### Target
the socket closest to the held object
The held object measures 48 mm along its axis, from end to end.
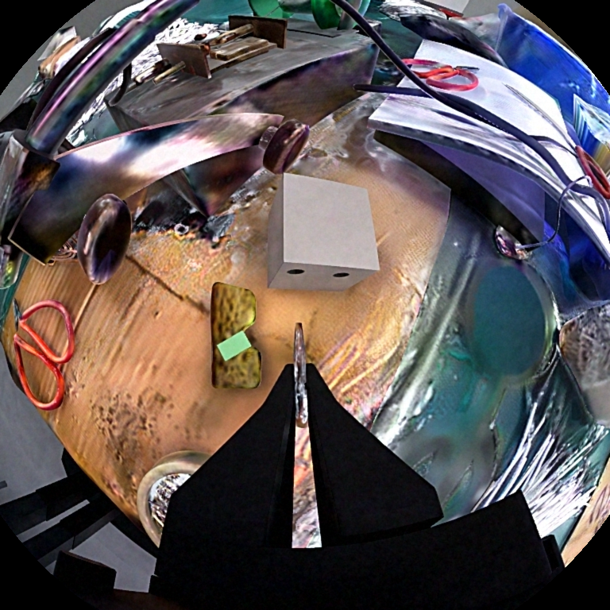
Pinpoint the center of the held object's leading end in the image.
[298, 322]
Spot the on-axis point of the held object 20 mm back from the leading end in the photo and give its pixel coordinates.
[299, 368]
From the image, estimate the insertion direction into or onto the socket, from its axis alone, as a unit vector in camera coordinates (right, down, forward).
[-0.04, -0.98, 0.20]
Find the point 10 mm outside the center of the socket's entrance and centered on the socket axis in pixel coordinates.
[296, 293]
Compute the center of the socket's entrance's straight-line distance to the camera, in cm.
11.5 cm
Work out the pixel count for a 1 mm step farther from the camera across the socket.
0.7
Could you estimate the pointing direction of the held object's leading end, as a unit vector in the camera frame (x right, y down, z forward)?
[-0.03, -1.00, -0.04]
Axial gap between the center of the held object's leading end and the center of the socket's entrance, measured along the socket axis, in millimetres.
23.3 mm
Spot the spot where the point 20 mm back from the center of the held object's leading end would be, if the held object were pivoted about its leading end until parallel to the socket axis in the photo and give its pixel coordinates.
[300, 370]
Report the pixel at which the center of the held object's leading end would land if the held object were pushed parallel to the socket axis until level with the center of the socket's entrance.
[296, 269]
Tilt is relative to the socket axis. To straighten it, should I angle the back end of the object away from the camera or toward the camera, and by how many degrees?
Toward the camera, 14 degrees
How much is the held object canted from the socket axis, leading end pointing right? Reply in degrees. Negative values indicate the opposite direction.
0
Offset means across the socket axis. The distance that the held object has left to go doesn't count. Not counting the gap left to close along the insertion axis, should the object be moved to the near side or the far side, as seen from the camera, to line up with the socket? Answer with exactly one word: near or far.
far
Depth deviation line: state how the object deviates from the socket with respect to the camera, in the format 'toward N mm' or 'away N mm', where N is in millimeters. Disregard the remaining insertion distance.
toward 2.8 mm
